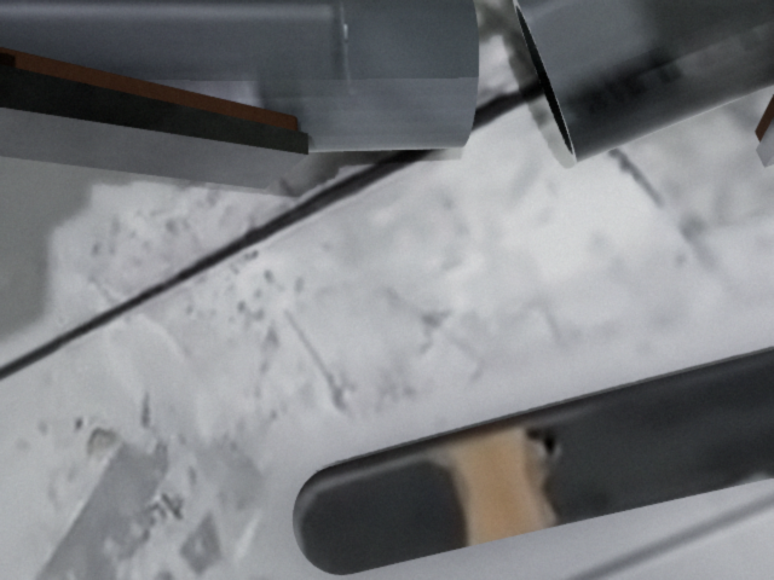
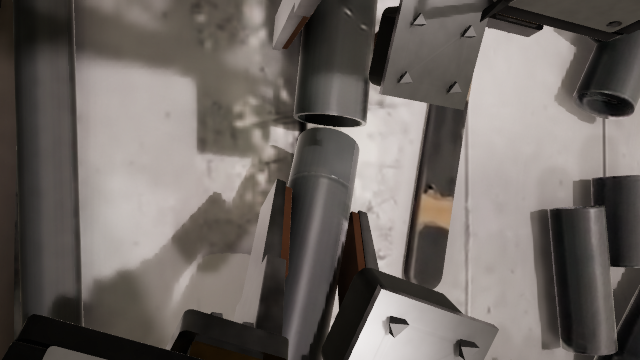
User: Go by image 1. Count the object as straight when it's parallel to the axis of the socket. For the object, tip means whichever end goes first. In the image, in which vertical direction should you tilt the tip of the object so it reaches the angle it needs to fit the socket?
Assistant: Up

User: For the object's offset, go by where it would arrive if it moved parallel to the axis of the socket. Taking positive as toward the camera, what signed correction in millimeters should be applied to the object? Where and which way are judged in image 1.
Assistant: -8 mm

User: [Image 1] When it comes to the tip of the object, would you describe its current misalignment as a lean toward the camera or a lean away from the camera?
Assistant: Away

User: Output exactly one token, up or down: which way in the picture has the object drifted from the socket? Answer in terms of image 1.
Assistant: up
